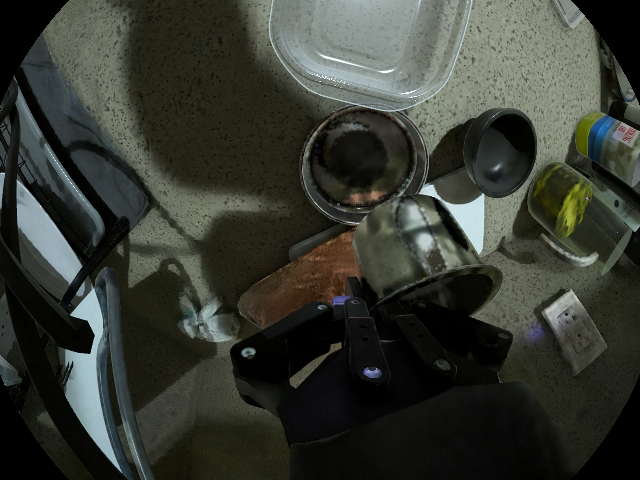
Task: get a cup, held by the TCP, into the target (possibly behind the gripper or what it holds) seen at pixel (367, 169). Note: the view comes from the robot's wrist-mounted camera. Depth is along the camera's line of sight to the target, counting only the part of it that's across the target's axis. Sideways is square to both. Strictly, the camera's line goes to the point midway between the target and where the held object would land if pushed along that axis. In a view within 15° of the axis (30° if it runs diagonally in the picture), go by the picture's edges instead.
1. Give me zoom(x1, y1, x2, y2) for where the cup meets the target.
zoom(240, 40, 530, 330)
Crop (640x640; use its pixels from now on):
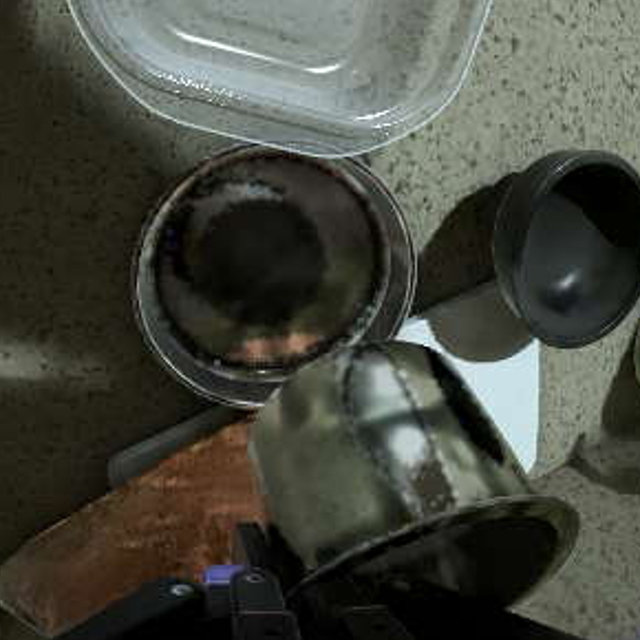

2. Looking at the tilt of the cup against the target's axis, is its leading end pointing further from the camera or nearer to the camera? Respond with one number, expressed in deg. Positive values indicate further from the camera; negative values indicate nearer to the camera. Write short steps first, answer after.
If it were straight, the cup would be seen about 42° from end-on
It's seen about 49° from end-on
Its rear end leans 49 - 42 = 7° further from the camera, so its leading end points nearer to the camera
Final answer: -7

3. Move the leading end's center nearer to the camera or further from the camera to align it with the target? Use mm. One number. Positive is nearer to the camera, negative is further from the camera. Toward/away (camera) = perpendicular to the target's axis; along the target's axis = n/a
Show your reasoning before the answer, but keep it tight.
Leading end at (359, 430), target at (281, 286)
Gap along the axis ≈ 69.4 mm
Pushed straight in, it lands at (312, 344)
Its miss has a component of 65.6 px further from the camera
Scale that way ≈ 1.88 px/mm
Offset = 65.6 / 1.88 = 34.9 mm
Final answer: 34.9

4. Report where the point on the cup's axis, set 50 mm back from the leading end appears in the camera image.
(402, 539)

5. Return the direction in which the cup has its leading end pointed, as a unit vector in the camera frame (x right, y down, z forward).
[-0.06, -0.71, 0.70]
